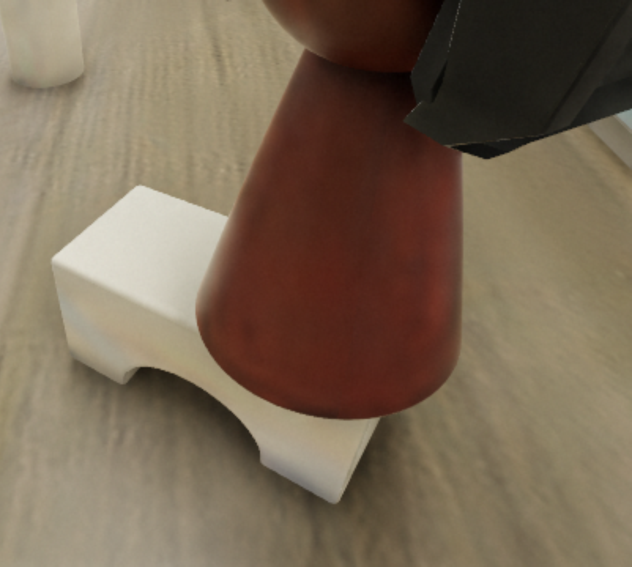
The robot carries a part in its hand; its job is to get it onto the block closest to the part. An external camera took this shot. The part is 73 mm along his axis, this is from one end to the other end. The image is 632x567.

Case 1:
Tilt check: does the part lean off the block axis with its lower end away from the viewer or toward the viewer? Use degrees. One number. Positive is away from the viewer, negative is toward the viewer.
0

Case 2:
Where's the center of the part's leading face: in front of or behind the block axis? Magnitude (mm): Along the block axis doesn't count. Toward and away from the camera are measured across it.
10.8 mm in front

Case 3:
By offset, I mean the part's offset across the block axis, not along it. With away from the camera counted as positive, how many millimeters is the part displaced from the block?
-10.8 mm
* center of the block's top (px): (230,272)
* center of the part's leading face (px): (320,317)
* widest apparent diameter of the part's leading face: 265 px
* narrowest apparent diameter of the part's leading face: 181 px
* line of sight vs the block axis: 47°
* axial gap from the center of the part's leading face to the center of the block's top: 3.2 mm
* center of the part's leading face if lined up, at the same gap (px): (231,259)
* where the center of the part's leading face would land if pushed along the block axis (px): (317,331)
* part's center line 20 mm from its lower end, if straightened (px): (344,215)
